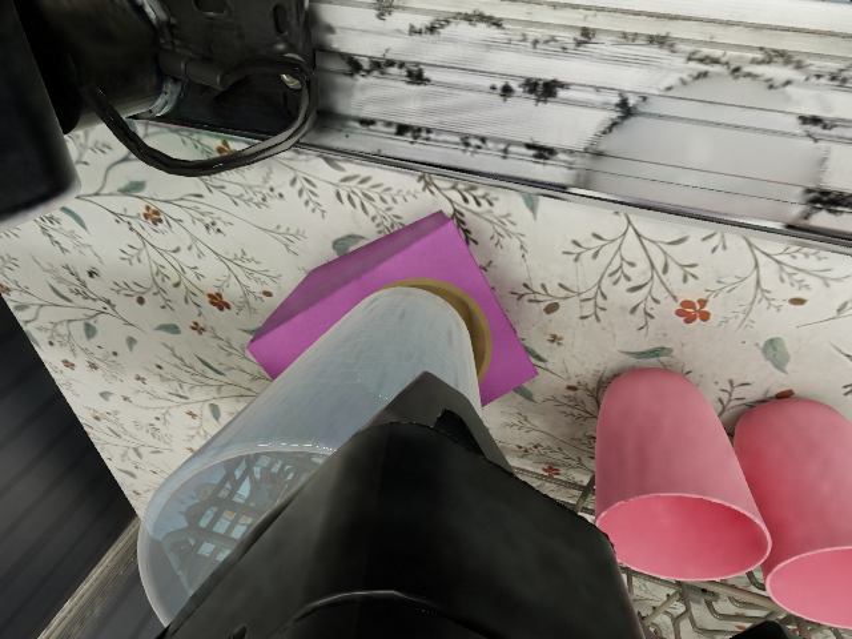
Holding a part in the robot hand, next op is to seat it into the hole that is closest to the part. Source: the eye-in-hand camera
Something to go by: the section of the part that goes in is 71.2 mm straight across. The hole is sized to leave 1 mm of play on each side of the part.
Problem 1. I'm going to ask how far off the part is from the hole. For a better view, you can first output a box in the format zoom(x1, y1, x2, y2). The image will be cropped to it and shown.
zoom(270, 150, 570, 450)
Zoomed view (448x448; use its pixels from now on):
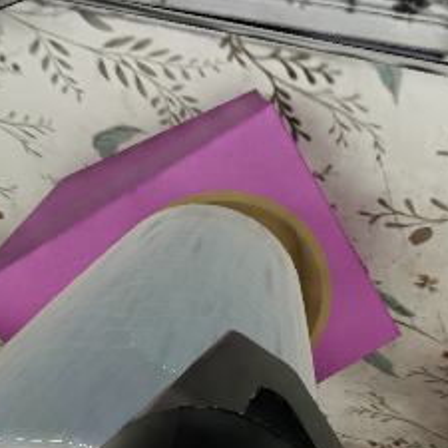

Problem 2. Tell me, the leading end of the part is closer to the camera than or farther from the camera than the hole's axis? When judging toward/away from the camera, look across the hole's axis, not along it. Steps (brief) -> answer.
Leading end at (203, 296), hole at (222, 300)
Gap along the axis ≈ 8.2 mm
Pushed straight in, it lands at (202, 287)
Its miss has a component of 17.0 px closer to the camera
Scale that way ≈ 2.6 px/mm
Offset = 17.0 / 2.6 = 6.5 mm
=> Closer

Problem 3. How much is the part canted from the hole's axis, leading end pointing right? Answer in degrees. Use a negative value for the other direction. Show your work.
Leading end at (203, 296)
50 mm back along its center line: (177, 370)
If it were straight, that would be at (216, 363)
The difference has a component of 40.3 px left
At about 3.68 px/mm, that's 40.3 / 3.68 = 11.0 mm
Its tail end leans asin(11.0 / 50) = 13° that way, so its leading end points right
=> 13

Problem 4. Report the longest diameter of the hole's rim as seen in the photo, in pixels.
204

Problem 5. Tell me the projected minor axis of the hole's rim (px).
188

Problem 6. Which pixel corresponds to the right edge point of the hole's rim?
(321, 277)

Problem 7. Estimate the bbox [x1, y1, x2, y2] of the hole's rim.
[118, 200, 322, 391]

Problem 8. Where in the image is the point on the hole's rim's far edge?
(241, 388)

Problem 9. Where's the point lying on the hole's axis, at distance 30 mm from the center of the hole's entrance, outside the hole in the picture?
(231, 336)

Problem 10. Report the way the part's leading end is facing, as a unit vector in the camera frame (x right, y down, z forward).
[0.10, -0.34, 0.93]

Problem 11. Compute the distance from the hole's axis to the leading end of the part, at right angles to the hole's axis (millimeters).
8.8
